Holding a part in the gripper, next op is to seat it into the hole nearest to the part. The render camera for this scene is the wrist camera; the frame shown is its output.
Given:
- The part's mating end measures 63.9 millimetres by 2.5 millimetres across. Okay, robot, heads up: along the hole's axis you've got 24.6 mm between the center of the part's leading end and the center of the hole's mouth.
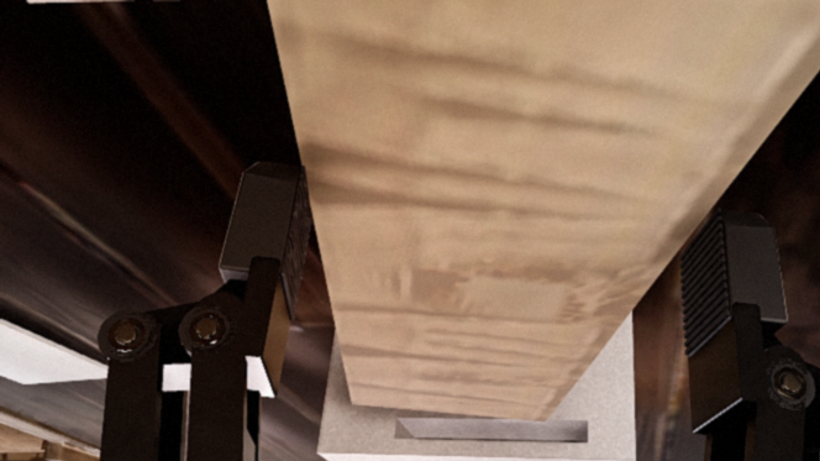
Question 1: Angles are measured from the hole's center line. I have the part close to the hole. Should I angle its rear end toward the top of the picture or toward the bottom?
Top
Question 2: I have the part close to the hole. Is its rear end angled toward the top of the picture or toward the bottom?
Bottom
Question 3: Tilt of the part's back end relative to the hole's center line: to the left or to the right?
Right
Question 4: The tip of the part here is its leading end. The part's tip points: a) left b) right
a
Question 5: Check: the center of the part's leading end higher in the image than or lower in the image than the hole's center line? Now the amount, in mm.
Higher, 1 mm
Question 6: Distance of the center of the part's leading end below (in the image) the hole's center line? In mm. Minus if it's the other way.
-1
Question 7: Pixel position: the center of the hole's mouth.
[489, 429]
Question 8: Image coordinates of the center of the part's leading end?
[449, 409]
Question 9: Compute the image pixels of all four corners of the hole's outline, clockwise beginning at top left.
[396, 417], [588, 420], [588, 442], [394, 438]
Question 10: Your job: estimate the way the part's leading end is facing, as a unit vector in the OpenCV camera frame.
[-0.09, 0.39, 0.91]
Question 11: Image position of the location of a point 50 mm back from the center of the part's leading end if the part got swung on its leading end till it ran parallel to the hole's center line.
[413, 357]
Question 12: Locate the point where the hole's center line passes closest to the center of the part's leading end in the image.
[478, 410]
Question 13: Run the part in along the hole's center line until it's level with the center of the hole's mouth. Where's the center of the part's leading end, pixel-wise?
[463, 429]
